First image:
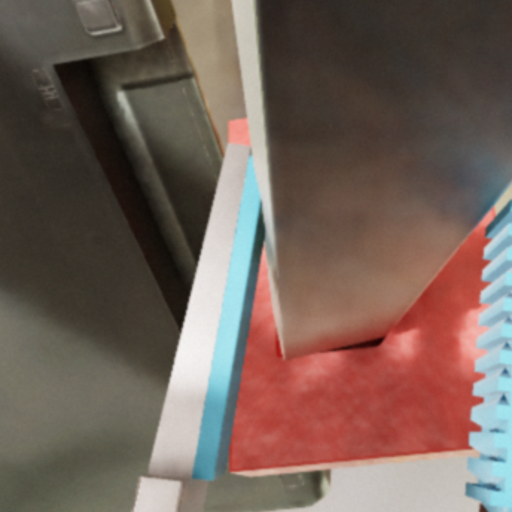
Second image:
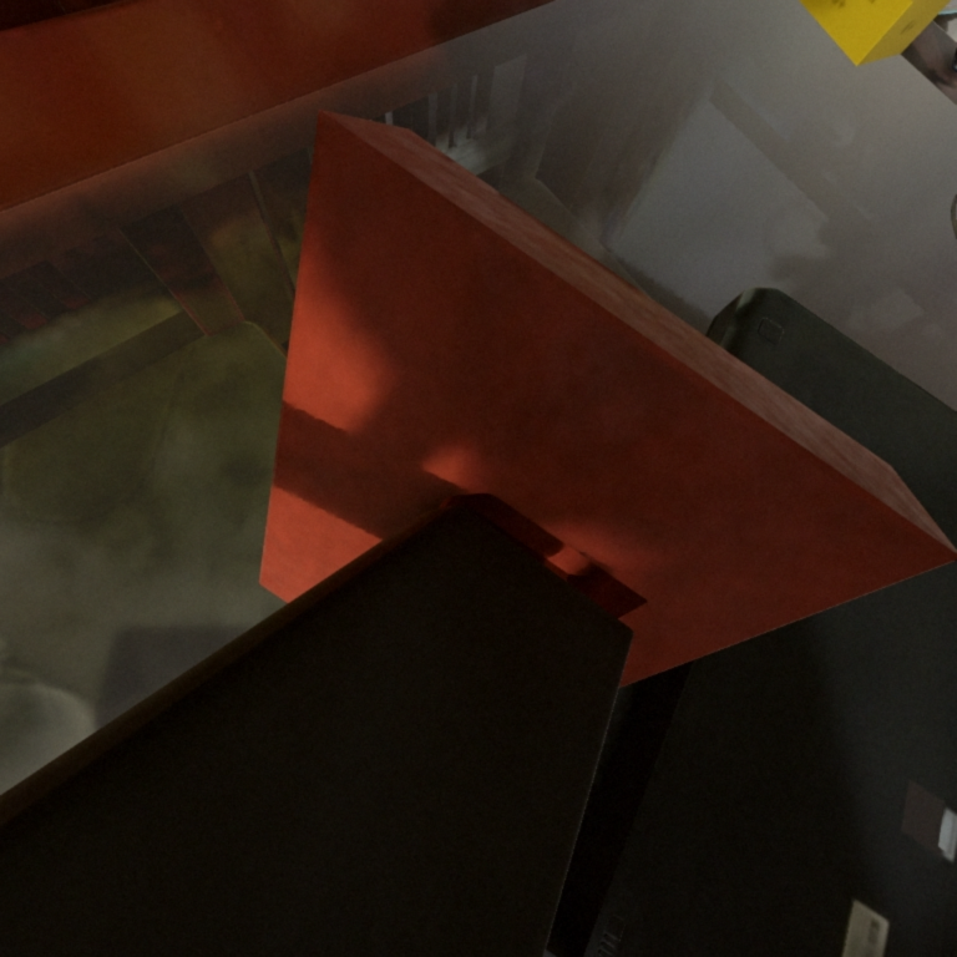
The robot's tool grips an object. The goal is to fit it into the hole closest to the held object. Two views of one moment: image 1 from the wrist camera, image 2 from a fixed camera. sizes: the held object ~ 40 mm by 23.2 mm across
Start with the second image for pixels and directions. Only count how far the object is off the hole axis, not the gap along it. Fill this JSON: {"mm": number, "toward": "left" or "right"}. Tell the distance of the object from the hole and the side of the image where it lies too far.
{"mm": 2, "toward": "left"}
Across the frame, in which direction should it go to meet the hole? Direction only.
right
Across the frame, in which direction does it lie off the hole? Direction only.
left
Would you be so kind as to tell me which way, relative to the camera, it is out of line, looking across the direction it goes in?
Toward the camera
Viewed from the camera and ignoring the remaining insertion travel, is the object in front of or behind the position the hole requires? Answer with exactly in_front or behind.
in_front
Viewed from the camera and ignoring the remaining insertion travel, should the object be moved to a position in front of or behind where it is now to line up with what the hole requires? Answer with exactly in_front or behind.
behind
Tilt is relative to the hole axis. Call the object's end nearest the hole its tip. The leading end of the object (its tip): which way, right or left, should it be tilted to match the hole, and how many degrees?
Left, 11.0°
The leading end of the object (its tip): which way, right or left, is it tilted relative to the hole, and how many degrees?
Right, 11.0°
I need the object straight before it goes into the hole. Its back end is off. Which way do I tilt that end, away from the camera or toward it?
Away from the camera.
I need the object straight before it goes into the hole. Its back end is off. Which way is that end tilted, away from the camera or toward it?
Toward the camera.
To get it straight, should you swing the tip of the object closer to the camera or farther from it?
closer
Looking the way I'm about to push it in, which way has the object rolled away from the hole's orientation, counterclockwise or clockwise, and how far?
Counterclockwise, 9.8°.
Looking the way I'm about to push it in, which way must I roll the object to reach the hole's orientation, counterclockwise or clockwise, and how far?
Clockwise, 9.8°.
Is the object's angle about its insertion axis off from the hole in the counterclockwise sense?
Yes.
